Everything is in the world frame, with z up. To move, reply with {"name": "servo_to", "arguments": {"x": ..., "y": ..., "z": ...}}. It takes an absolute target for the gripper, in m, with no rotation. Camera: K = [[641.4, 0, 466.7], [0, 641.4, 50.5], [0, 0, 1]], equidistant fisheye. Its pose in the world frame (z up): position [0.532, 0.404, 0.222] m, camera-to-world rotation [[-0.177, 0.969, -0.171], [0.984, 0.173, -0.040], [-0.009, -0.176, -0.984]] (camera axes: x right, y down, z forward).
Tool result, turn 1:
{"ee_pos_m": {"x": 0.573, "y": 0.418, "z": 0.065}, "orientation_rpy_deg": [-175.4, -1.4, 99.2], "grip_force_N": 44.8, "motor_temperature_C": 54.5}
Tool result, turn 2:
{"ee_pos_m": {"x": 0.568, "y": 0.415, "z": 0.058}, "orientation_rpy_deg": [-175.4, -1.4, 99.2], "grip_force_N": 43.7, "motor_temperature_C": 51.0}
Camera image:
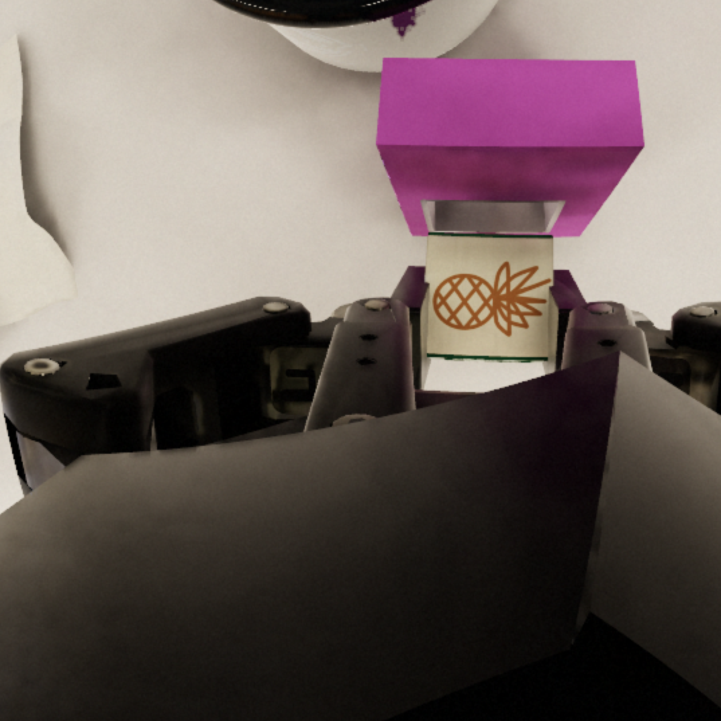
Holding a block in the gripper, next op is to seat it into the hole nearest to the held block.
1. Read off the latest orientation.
[-175.4, -1.4, 99.2]

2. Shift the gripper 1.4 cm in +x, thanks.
{"name": "servo_to", "arguments": {"x": 0.582, "y": 0.415, "z": 0.058}}
